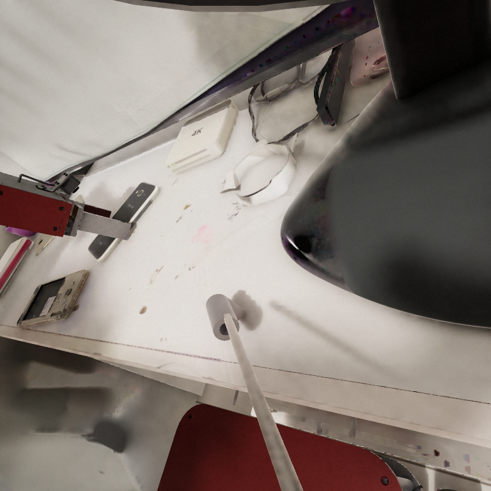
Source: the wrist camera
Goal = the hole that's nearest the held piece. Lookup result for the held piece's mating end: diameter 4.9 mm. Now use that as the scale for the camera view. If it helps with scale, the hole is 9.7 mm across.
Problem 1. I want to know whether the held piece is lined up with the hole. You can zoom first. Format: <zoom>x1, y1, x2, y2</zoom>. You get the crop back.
<zoom>140, 230, 250, 340</zoom>
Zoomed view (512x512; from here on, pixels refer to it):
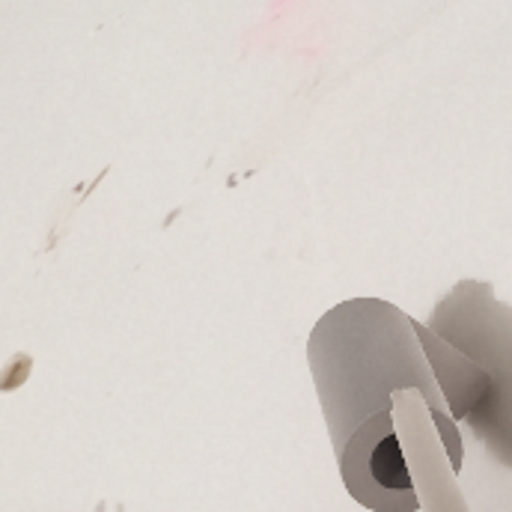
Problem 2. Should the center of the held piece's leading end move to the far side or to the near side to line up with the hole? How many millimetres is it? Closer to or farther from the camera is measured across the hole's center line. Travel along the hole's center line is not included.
18.6 mm to the far side
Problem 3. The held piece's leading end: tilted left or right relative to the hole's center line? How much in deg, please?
1° right
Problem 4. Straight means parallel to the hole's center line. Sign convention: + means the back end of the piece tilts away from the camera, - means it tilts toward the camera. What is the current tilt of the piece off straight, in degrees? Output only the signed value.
-10
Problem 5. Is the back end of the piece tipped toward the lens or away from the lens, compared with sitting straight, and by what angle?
Toward the lens, 10°
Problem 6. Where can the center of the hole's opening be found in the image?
[402, 460]
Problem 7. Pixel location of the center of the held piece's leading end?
[401, 391]
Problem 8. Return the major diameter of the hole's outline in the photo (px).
67
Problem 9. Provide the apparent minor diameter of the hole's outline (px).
56
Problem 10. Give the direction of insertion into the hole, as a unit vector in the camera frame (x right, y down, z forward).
[-0.25, -0.29, 0.92]
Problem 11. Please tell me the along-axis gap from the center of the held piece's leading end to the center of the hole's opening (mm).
12.9
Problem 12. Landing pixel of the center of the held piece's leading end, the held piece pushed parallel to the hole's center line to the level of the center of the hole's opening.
[383, 346]
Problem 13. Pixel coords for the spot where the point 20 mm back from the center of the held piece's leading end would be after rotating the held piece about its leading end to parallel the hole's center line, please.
[433, 473]
